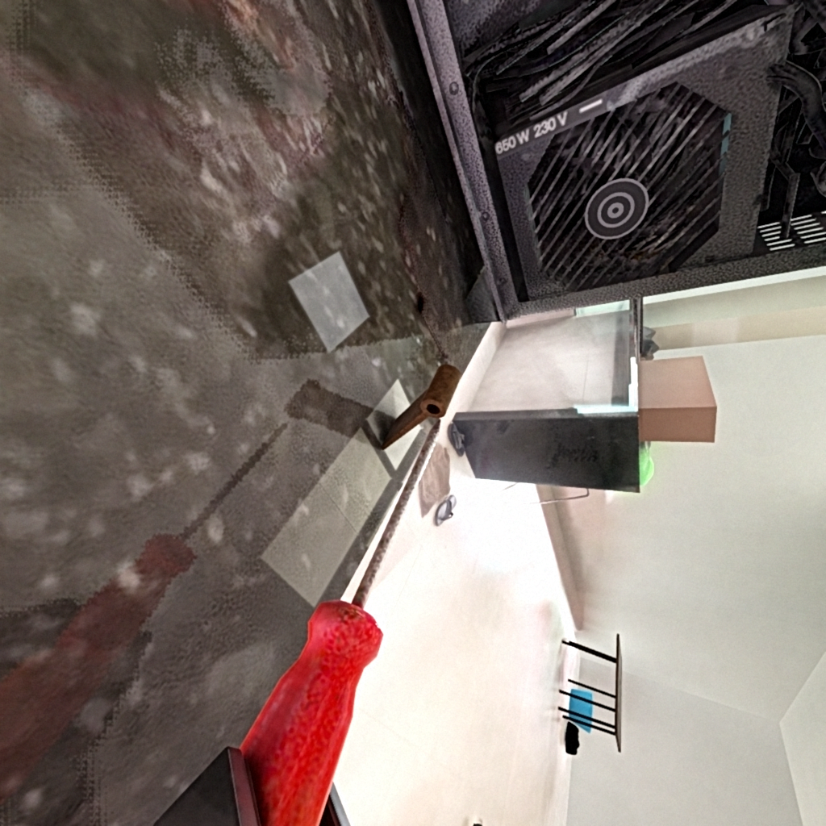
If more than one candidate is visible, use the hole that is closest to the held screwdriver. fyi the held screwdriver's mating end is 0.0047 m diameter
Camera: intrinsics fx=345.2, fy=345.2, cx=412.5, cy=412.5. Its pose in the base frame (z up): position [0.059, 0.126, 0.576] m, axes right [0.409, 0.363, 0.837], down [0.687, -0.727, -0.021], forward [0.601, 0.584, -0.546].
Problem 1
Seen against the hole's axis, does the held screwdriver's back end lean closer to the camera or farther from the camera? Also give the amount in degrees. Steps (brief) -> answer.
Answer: Leading end at x=440, y=419
50 mm back along its center line: x=401, y=507
If it were straight, that would be at x=400, y=510
The difference has a component of 3.1 px closer to the camera
At about 0.92 px/mm, that's 3.1 / 0.92 = 3.4 mm
Its back end leans asin(3.4 / 50) = 4° that way, so its leading end points farther from the camera
Answer: Closer, 4 deg
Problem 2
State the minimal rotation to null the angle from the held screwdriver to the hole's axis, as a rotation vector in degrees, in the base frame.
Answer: [2, 0, 3]
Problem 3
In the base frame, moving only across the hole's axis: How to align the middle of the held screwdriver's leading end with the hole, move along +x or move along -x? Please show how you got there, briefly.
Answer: Move right ≈ -5.2 mm, along [0.61, 0.00, 0.79]
Move farther from the camera ≈ 0.4 mm, along [0.79, 0.00, -0.61]
x: -5.2 × 0.61 + 0.4 × 0.79 = -2.9 mm
Answer: -x
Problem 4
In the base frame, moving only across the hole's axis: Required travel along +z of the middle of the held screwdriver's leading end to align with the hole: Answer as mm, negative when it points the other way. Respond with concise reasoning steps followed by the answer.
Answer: Move right ≈ -5.2 mm, along [0.61, 0.00, 0.79]
Move farther from the camera ≈ 0.4 mm, along [0.79, 0.00, -0.61]
z: -5.2 × 0.79 + 0.4 × -0.61 = -4.4 mm
Answer: -4.4
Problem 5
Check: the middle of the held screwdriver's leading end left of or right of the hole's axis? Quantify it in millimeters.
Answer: Right, 5.2 mm
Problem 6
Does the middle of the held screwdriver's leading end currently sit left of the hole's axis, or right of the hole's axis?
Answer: Right
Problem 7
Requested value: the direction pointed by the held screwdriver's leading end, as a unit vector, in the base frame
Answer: [0.06, 1.00, -0.03]
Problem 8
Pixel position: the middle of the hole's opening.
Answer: x=433, y=409
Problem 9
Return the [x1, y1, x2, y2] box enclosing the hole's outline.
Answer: [426, 404, 439, 414]
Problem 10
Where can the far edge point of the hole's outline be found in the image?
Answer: x=431, y=413
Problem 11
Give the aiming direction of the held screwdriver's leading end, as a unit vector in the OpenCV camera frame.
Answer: [0.36, -0.68, 0.64]
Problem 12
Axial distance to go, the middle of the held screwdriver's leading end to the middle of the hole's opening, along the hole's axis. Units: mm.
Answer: 4.5 mm
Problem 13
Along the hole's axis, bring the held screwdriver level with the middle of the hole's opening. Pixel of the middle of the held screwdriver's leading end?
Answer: x=442, y=413
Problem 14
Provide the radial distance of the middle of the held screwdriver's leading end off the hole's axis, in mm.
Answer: 5.3 mm
